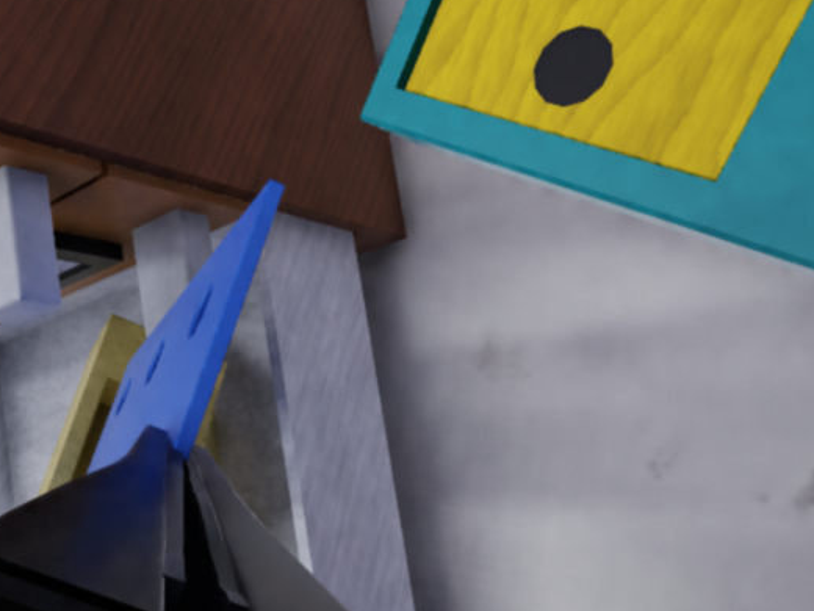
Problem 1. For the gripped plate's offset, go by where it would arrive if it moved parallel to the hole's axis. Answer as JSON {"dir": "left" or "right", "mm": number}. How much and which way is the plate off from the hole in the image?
{"dir": "right", "mm": 1.6}

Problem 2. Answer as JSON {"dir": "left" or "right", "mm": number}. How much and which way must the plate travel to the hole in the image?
{"dir": "left", "mm": 1.6}

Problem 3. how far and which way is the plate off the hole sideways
1.6 mm right

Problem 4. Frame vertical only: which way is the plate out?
Toward the top

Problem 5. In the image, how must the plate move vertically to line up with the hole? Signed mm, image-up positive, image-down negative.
-3.7 mm

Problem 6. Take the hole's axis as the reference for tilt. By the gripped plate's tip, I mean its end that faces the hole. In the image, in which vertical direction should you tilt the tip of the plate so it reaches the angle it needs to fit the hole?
Down

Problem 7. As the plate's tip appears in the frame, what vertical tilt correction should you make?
Tip tilted down

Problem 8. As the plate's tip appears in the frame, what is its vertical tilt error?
Tip tilted up

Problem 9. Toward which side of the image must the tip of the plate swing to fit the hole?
Left

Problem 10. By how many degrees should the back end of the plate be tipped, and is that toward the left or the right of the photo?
5°, toward the right.
